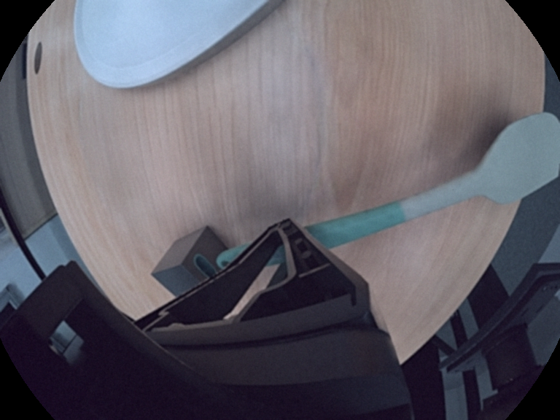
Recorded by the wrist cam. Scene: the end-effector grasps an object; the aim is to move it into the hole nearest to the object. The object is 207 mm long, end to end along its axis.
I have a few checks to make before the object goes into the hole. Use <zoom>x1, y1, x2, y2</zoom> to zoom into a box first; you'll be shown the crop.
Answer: <zoom>180, 190, 320, 330</zoom>
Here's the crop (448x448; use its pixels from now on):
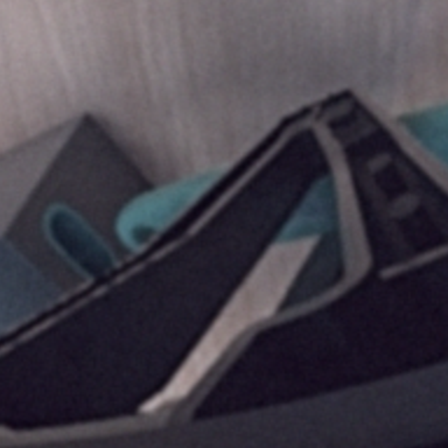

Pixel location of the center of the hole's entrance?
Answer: (82, 246)

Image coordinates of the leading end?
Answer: (127, 236)

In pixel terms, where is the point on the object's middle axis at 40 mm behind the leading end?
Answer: (297, 192)

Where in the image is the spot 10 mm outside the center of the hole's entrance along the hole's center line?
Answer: (114, 237)

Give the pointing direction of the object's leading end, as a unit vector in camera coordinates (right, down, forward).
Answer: [-0.83, 0.32, 0.45]

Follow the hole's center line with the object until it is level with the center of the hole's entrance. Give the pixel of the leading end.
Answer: (97, 244)

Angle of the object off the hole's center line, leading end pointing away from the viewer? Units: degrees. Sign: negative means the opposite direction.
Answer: +1

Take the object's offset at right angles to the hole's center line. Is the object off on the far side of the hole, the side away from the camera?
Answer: Yes

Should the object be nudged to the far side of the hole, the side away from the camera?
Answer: No
